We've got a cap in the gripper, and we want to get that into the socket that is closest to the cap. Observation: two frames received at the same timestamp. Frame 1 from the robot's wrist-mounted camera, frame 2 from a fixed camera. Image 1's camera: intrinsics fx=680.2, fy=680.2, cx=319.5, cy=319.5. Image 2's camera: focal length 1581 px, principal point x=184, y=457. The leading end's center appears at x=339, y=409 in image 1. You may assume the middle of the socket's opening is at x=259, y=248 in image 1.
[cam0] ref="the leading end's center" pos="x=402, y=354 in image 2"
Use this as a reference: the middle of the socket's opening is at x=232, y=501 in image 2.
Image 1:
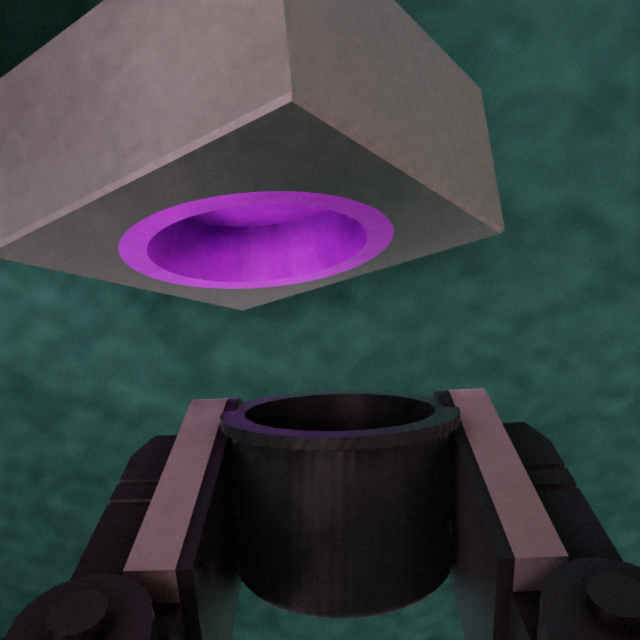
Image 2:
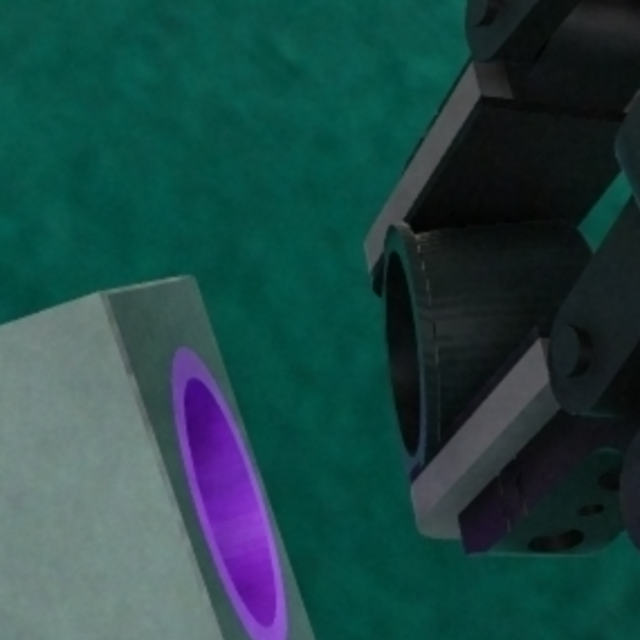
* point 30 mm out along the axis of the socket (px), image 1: x=275, y=451
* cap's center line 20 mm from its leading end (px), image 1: x=343, y=556
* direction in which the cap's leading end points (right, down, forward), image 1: [-0.03, -1.00, -0.06]
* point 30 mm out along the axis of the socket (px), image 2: x=463, y=430
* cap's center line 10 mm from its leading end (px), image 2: x=483, y=345
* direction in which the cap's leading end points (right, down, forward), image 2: [-0.99, 0.10, 0.00]
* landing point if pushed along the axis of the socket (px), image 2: x=205, y=417
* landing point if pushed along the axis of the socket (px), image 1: x=320, y=229
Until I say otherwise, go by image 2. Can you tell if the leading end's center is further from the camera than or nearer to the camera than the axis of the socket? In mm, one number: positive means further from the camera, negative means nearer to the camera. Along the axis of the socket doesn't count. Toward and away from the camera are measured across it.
0
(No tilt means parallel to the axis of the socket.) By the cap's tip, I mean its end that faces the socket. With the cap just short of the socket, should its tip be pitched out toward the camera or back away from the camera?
Back away from the camera
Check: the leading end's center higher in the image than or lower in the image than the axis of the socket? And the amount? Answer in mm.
higher, 11 mm
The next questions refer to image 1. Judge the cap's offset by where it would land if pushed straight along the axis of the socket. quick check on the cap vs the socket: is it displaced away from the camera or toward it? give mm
toward the camera, 6 mm
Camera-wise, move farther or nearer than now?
Farther
